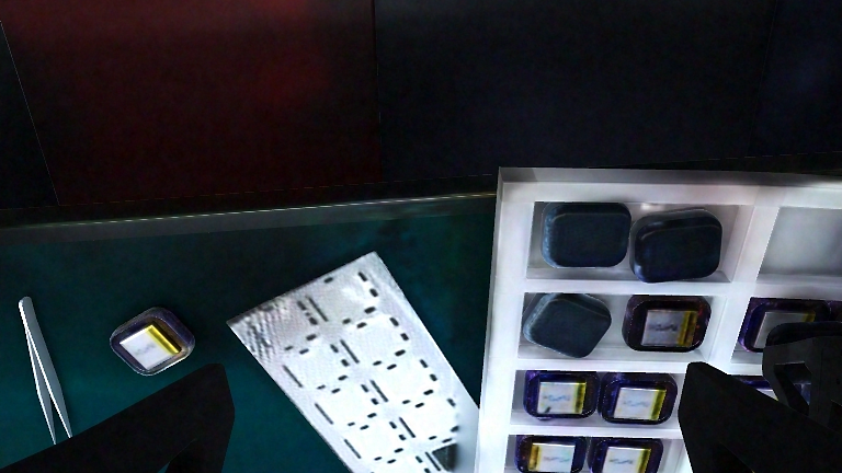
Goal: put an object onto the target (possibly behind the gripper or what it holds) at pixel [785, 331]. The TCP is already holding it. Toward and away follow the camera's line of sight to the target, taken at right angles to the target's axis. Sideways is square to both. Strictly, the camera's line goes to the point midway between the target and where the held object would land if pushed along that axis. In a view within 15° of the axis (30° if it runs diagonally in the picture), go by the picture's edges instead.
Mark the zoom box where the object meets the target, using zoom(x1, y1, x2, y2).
zoom(692, 280, 842, 430)
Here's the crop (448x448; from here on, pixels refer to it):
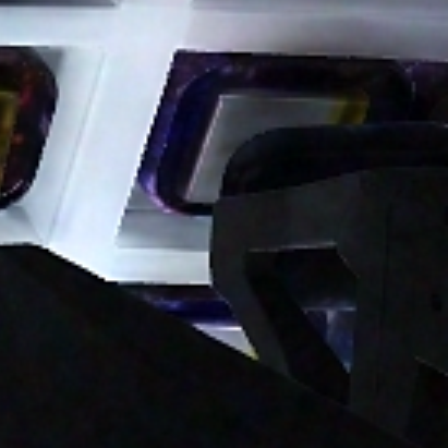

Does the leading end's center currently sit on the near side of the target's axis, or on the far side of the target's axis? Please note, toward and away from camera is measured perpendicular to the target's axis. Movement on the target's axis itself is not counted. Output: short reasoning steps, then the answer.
Leading end at (338, 217), target at (278, 153)
Gap along the axis ≈ 15.7 mm
Pushed straight on, it lands at (293, 166)
Its miss has a component of 20.0 px to the far side
Scale that way ≈ 3.99 px/mm
Offset = 20.0 / 3.99 = 5.0 mm
Answer: Far side

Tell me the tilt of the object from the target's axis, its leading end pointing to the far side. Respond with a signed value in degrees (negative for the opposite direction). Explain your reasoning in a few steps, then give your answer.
Leading end at (338, 217)
10 mm back along its center line: (373, 243)
If it were straight, that would be at (369, 251)
The difference has a component of 4.6 px to the near side
At about 4.15 px/mm, that's 4.6 / 4.15 = 1.1 mm
Its tail end leans asin(1.1 / 10) = 6° that way, so its leading end points to the far side
Answer: +6

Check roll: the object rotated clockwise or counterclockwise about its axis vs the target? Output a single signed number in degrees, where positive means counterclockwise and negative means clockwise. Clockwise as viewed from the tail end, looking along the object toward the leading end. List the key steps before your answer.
Across its leading end, its midline runs from (324, 307) to (353, 123)
Matched to the target, that would run from (317, 307) to (360, 123)
So it's rolled about 4° counterclockwise
Answer: +4

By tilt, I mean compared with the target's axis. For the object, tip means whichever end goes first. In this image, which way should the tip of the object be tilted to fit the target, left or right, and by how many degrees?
Right, 8 degrees

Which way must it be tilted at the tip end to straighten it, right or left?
right
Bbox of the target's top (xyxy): [183, 94, 375, 210]
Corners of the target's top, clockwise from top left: (222, 94), (375, 98), (331, 210), (183, 206)
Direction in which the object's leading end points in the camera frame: [0.00, -0.28, 0.96]
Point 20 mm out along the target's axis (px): (335, 218)
